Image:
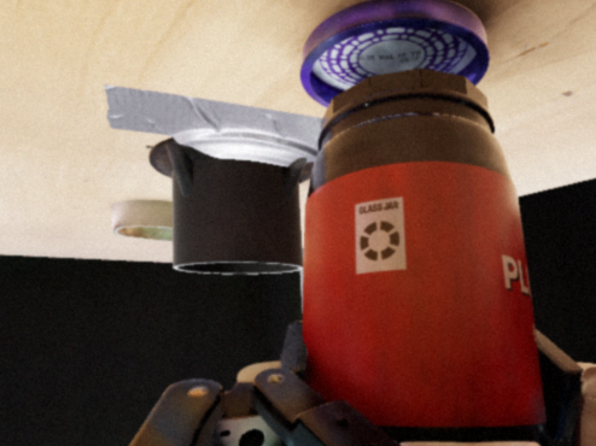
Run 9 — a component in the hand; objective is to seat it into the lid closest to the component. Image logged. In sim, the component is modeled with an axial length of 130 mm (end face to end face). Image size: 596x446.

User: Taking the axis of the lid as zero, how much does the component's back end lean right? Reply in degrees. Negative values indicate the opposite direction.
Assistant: 1
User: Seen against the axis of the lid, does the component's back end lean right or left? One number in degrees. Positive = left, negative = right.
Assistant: -1
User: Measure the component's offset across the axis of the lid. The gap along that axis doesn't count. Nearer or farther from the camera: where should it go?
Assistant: nearer
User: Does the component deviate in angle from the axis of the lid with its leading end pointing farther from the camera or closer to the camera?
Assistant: Farther
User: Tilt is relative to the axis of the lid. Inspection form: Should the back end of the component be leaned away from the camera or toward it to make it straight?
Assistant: The back end should be leaned 9° away from the camera.
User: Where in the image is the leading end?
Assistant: [401, 120]
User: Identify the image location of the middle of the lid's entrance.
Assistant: [391, 77]
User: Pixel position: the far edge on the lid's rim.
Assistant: [393, 112]
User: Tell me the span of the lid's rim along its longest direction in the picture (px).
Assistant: 169
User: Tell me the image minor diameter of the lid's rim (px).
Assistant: 83
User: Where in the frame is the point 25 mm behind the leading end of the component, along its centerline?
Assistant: [405, 182]
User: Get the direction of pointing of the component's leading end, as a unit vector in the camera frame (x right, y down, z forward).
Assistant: [0.00, -0.96, 0.27]
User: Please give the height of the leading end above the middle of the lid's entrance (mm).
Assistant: 14
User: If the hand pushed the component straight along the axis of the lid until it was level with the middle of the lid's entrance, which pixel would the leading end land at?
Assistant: [400, 83]
